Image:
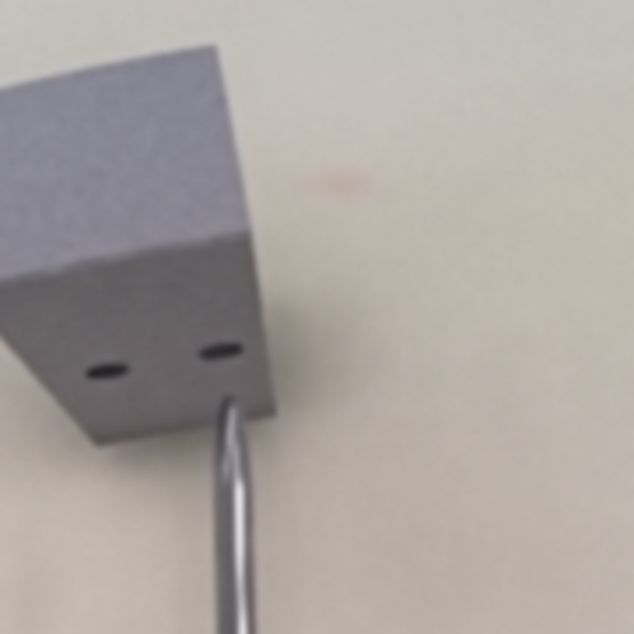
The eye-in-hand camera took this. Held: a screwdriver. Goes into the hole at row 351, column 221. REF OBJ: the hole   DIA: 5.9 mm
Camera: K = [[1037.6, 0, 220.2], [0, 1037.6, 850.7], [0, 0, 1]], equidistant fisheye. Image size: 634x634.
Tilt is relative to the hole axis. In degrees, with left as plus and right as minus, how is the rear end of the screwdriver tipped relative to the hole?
+7°
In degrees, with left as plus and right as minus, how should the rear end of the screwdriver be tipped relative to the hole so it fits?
-7°
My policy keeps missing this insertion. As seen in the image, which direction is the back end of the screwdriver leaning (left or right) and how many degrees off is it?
Left, 7 degrees
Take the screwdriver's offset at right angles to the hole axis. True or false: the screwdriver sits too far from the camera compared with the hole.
False
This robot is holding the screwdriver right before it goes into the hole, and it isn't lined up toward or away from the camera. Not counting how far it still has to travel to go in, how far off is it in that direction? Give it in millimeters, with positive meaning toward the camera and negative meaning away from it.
+9.3 mm
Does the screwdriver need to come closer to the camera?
No.
